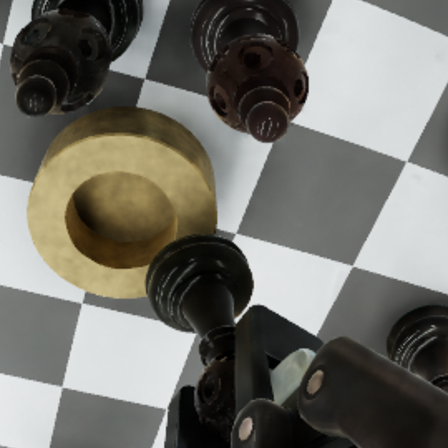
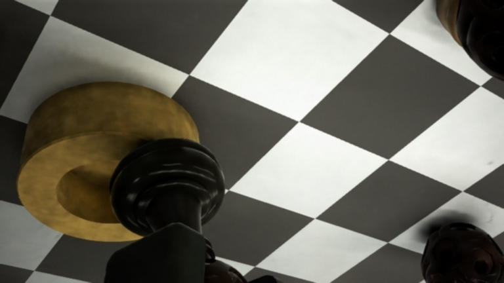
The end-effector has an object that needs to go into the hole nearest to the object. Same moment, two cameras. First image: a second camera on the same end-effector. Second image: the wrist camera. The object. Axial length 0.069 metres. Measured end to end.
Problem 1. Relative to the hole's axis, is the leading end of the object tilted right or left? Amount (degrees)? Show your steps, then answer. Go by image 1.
Leading end at (196, 275)
30 mm back along its center line: (227, 355)
If it were straight, that would be at (198, 349)
The difference has a component of 29.8 px right
At about 4.25 px/mm, that's 29.8 / 4.25 = 7.0 mm
Its back end leans asin(7.0 / 30) = 13° that way, so its leading end points left
Answer: 13° left

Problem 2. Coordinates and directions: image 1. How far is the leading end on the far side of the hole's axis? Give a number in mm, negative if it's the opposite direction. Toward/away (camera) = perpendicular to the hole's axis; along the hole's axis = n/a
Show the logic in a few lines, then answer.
Image 1: leading end at (196, 275), hole at (121, 222)
Image 2: leading end at (165, 180), hole at (111, 193)
Let g be the gap along the axis, d the offset away from image 1's camera, and s the offset to the right in image 1
s ≈ 21.0 mm
In image 1 it looks 10.9 mm out along the axis: 0.51 g + 0.85 d - 0.09 s = 10.9
In image 2 it looks -4.1 mm out along the axis: 0.8 g + 0.11 d - 0.59 s = -4.1
Solving: g = 9.0 mm, d = 9.6 mm
Answer: 9.6

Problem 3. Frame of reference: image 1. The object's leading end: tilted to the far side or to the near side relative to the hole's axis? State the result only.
near side

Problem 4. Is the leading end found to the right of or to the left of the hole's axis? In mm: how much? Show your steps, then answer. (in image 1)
Leading end at (196, 275), hole at (121, 222)
Gap along the axis ≈ 9.0 mm
Pushed straight in, it lands at (196, 256)
Its miss has a component of 77.4 px right
Scale that way ≈ 3.68 px/mm
Offset = 77.4 / 3.68 = 21.0 mm
Answer: 21.0 mm right

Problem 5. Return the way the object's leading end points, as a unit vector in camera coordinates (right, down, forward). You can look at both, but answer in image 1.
[-0.29, -0.70, 0.65]

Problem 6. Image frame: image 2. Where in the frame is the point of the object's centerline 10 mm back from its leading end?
(171, 206)

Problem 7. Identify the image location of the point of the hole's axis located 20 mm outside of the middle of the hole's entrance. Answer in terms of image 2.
(107, 254)

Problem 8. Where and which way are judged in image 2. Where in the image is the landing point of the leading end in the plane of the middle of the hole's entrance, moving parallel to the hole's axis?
(165, 153)
